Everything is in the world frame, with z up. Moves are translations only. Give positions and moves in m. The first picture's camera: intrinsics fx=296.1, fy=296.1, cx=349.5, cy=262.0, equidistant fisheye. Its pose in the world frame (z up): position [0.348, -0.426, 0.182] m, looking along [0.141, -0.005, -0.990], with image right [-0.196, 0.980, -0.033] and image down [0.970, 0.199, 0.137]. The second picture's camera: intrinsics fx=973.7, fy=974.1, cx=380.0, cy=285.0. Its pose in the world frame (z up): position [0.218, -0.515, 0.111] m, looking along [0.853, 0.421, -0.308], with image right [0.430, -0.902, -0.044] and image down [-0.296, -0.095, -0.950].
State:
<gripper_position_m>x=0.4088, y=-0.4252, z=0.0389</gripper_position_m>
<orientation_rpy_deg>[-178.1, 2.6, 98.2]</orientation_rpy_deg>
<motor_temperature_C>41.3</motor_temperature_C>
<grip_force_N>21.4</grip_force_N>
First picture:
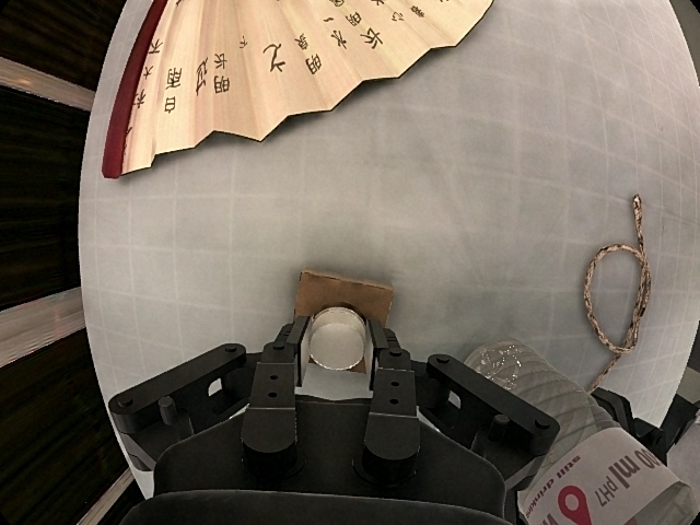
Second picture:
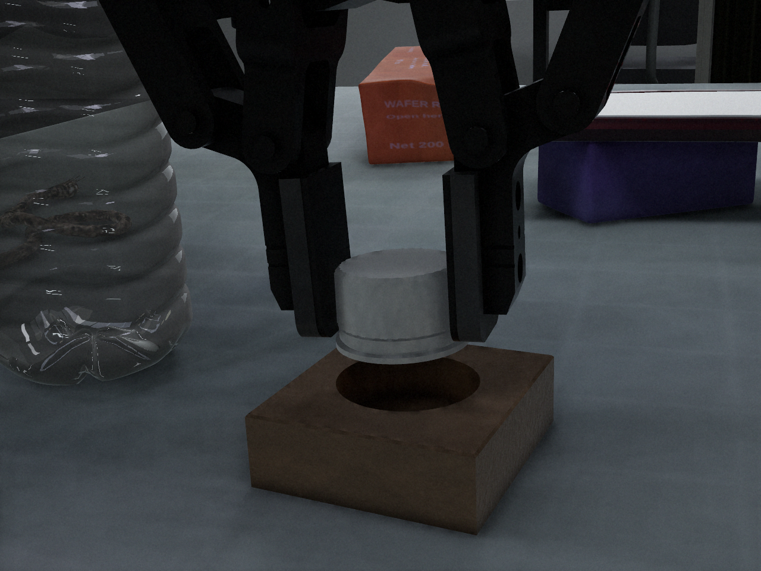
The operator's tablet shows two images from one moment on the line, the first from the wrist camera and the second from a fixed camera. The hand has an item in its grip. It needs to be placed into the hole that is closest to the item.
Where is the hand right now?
x=0.4088, y=-0.4252, z=0.0389
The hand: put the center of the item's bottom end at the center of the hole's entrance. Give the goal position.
x=0.4104, y=-0.4252, z=0.0280
